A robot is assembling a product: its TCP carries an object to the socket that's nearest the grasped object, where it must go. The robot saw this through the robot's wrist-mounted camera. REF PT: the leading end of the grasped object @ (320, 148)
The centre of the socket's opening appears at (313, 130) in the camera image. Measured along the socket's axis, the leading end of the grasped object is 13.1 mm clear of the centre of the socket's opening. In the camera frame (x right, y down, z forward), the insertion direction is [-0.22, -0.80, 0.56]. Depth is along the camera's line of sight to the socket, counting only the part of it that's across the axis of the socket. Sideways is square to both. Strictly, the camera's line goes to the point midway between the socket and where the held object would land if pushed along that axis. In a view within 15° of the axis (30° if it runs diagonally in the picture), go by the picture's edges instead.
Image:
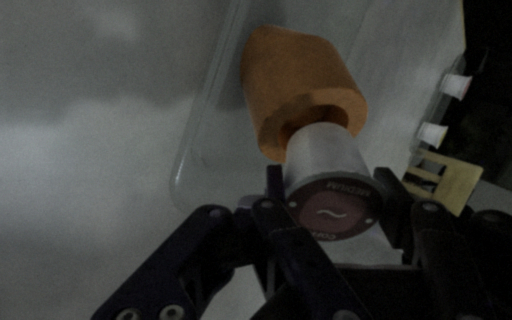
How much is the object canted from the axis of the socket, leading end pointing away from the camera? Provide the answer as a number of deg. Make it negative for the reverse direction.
+17
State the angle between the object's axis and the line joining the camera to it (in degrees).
41
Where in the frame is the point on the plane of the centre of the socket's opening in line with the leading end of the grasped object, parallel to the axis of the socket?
(312, 130)
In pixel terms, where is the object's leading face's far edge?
(327, 171)
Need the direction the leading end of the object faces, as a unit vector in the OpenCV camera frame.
[0.02, -0.67, 0.74]
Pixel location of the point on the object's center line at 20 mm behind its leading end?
(324, 175)
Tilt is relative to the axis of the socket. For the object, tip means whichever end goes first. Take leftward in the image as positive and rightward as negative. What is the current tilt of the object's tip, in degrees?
-8°
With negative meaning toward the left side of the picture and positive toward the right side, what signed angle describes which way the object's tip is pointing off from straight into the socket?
+8°
